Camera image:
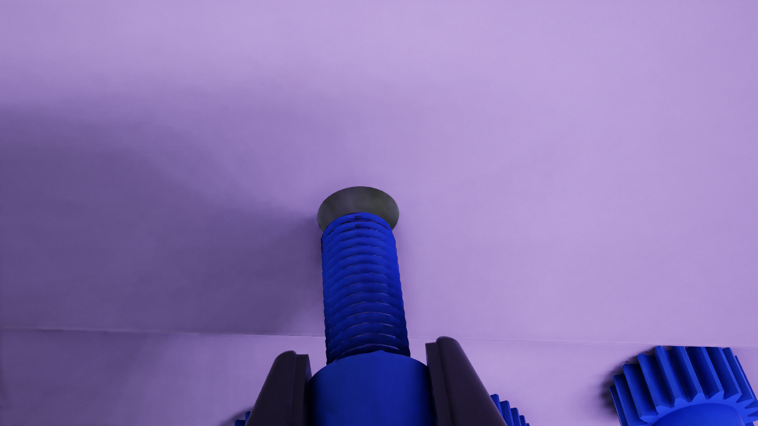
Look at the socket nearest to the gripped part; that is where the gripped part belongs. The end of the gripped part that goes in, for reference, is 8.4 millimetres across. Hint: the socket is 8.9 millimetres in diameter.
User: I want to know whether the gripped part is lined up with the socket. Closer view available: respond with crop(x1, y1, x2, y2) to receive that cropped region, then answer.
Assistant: crop(180, 56, 550, 426)
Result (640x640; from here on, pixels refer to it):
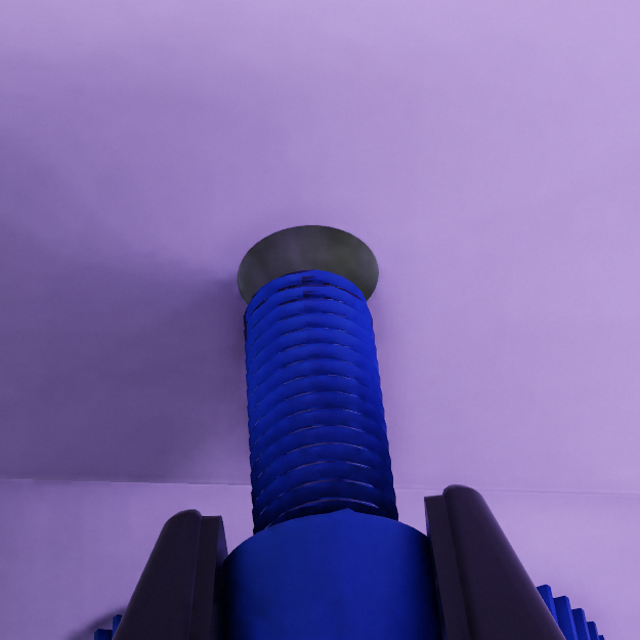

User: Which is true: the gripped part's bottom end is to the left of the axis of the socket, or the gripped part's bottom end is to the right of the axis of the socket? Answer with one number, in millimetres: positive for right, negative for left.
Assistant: -0.2

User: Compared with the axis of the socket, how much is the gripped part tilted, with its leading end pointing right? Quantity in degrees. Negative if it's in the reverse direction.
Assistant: 0

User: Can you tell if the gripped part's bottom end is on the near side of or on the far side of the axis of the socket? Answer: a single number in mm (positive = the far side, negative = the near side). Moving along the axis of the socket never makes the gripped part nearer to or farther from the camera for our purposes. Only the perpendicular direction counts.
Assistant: 1.9

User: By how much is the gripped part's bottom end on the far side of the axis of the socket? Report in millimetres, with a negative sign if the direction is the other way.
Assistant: 1.9
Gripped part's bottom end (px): (307, 316)
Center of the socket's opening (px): (308, 278)
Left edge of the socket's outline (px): (238, 284)
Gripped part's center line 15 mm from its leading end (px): (324, 502)
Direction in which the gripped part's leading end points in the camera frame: [-0.08, -0.69, 0.72]
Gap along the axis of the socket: 1.5 mm
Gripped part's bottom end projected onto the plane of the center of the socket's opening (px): (306, 299)
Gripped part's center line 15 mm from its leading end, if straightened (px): (323, 504)
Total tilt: 1°
